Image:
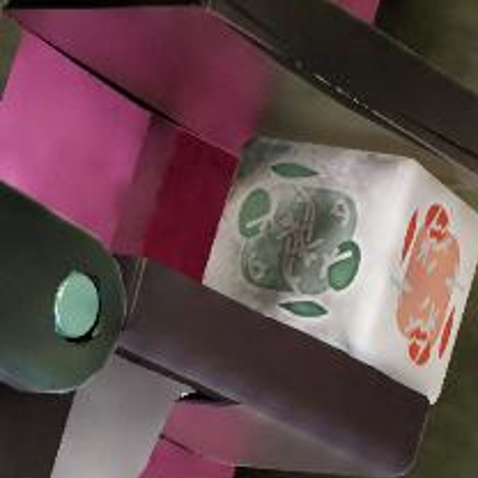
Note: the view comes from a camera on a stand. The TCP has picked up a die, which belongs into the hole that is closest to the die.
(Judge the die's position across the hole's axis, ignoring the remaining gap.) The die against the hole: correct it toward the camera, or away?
away
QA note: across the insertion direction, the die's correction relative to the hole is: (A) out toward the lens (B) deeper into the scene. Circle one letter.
B
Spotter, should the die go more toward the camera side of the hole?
No
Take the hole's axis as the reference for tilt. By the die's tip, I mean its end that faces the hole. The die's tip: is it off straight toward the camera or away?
Away, by 2°.
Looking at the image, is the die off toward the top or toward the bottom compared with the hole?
It's off toward the bottom of the image.
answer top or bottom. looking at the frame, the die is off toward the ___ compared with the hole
bottom
